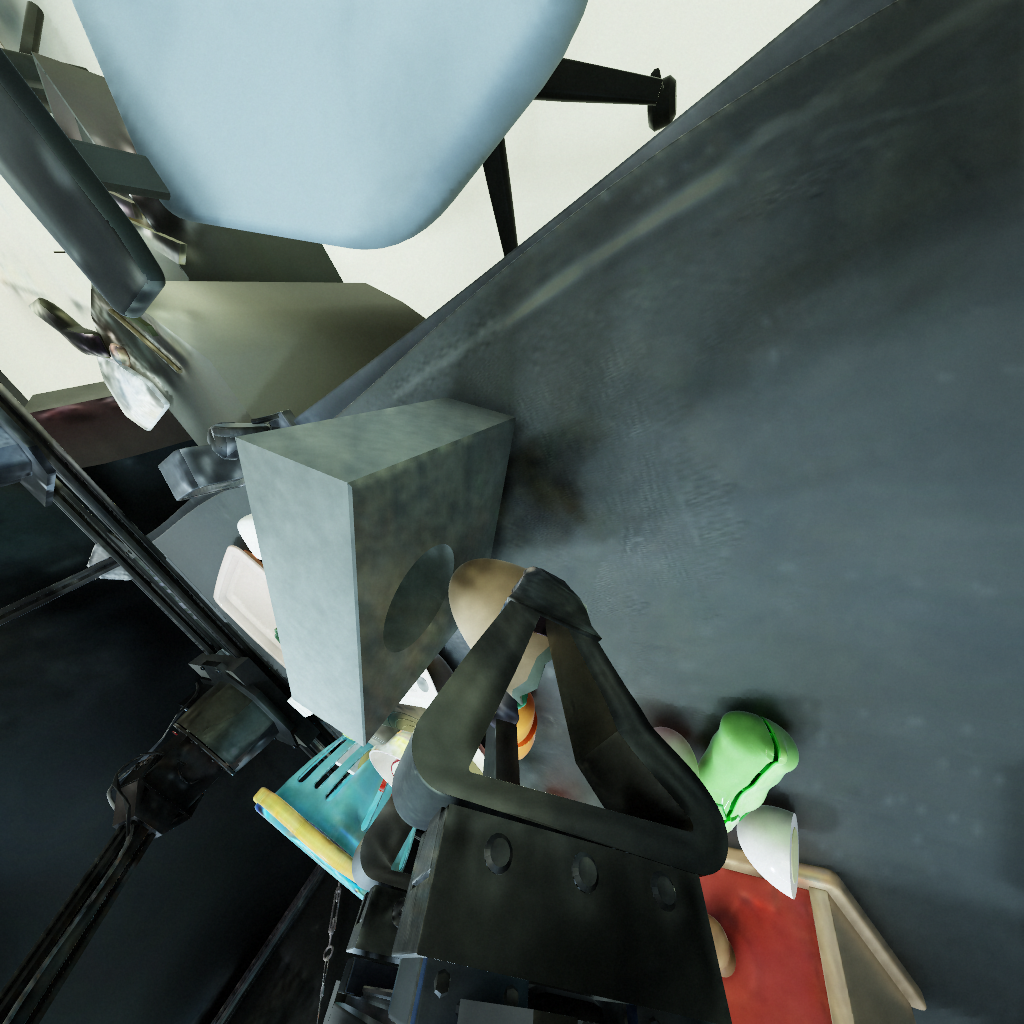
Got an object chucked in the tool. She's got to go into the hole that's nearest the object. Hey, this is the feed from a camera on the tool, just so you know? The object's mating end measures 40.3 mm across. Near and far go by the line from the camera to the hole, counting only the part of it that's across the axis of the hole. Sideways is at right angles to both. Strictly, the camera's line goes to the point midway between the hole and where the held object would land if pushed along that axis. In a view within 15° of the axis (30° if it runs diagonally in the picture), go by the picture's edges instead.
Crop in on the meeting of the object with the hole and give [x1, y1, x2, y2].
[320, 440, 650, 770]
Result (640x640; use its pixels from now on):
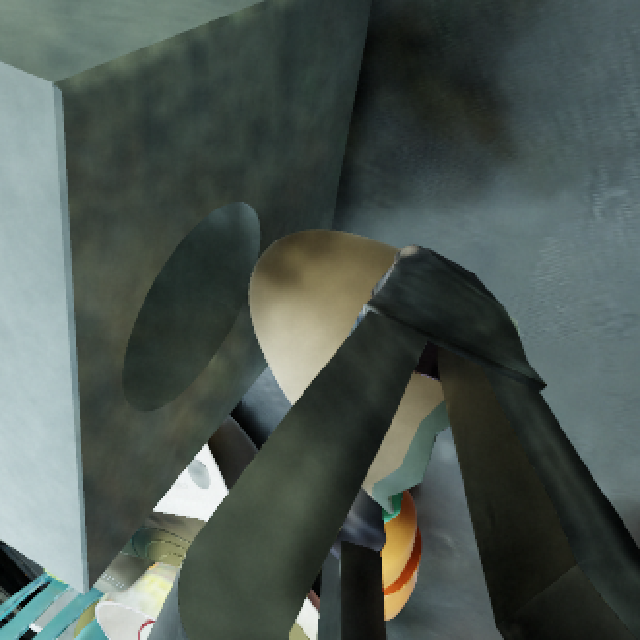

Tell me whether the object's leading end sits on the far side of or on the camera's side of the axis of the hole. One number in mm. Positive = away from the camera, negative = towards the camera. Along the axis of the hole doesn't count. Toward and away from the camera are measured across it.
14

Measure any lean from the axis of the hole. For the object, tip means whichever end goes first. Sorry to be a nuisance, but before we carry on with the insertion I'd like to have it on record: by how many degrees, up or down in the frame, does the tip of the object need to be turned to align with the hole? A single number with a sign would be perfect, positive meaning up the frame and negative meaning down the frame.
-15°

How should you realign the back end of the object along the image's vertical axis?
Tilt it up
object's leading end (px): [265, 253]
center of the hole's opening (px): [200, 304]
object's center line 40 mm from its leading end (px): [412, 376]
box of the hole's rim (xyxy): [122, 202, 260, 411]
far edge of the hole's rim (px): [237, 316]
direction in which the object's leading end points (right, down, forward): [-0.77, -0.57, 0.28]
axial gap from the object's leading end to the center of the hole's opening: 2 mm
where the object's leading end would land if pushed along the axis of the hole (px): [256, 249]
